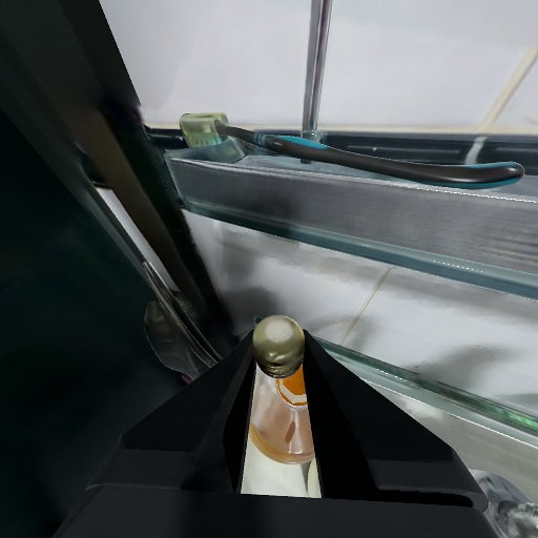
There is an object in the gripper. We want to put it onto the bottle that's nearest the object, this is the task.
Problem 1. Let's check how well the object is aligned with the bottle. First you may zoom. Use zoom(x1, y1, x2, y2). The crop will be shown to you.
zoom(210, 320, 340, 450)
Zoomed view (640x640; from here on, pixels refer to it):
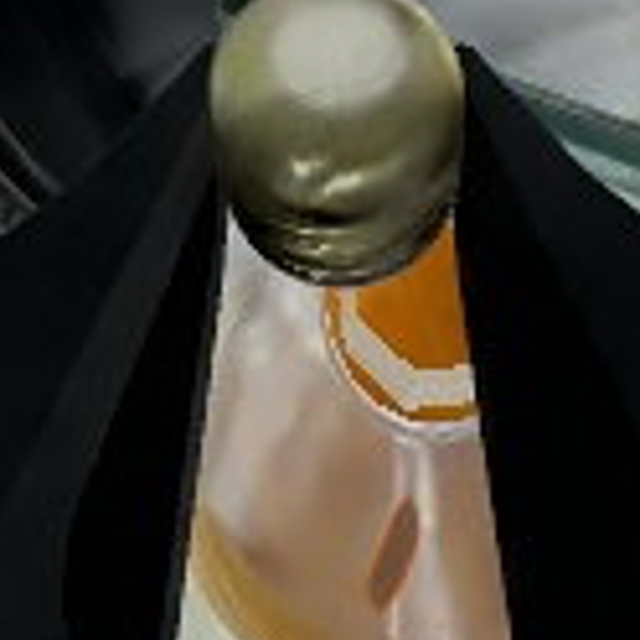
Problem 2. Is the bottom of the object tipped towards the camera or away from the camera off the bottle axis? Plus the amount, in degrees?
towards, 1°
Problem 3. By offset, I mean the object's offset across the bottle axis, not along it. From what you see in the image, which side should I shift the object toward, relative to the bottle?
The right
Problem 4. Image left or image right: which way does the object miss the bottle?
Image left
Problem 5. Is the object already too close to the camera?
No
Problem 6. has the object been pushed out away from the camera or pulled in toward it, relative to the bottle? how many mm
pushed out away from the camera, 8.2 mm
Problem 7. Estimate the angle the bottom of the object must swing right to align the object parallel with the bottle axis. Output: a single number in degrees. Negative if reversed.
-1
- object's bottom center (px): [338, 153]
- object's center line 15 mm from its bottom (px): [338, 100]
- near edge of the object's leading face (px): [315, 286]
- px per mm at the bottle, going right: 8.9
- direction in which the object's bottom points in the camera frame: [0.04, 0.71, 0.70]
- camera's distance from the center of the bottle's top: 11.9 cm
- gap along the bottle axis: 5.2 mm
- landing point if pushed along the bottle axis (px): [338, 168]
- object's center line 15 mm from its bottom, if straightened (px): [339, 102]
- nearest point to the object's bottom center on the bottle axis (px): [438, 252]
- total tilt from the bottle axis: 1°
